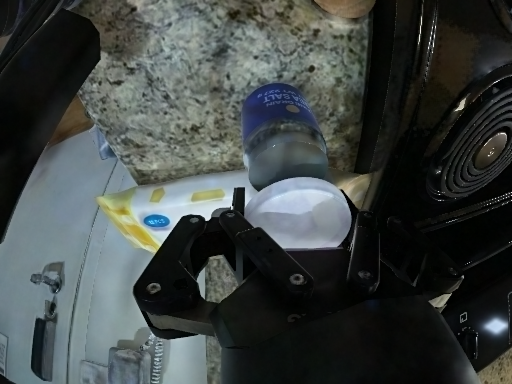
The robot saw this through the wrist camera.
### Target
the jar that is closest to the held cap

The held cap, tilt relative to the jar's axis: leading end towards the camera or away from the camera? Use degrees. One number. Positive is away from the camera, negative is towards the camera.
12

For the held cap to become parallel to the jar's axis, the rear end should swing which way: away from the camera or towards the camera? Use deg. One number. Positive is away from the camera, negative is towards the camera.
12

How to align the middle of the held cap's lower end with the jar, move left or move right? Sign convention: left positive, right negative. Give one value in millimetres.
-2.8

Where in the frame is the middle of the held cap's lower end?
[295, 220]

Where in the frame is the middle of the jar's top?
[289, 173]

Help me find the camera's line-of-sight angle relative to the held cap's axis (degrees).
47°

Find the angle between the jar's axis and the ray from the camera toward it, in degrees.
48°

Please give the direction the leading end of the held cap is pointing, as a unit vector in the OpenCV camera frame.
[-0.02, -0.63, 0.77]

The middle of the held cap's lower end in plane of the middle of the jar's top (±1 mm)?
no

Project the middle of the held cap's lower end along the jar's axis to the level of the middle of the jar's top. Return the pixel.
[285, 173]

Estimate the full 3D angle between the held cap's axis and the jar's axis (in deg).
12°
